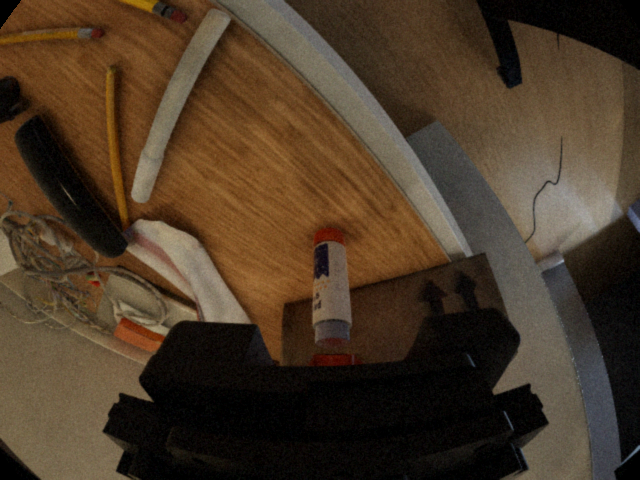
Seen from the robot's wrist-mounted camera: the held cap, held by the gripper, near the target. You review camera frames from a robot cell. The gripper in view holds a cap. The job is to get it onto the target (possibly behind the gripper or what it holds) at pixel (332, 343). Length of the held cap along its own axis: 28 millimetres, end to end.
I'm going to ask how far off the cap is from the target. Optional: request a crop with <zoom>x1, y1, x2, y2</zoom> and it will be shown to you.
<zoom>270, 310, 370, 410</zoom>
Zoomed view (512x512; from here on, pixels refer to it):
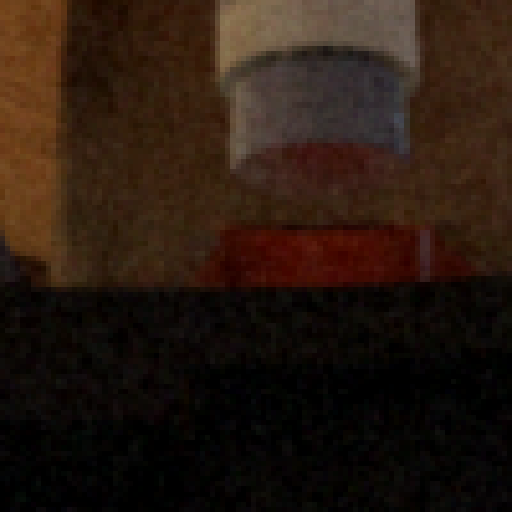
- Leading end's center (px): [326, 227]
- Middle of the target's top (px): [321, 171]
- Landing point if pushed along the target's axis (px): [325, 172]
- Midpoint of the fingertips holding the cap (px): [315, 256]
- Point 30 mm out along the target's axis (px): [323, 408]
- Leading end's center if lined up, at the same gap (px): [321, 227]
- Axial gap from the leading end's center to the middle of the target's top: 7.3 mm
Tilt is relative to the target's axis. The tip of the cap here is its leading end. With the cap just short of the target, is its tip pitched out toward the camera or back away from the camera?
Out toward the camera
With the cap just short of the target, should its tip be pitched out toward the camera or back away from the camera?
Back away from the camera
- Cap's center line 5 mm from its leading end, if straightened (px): [326, 266]
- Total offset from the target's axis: 0.5 mm
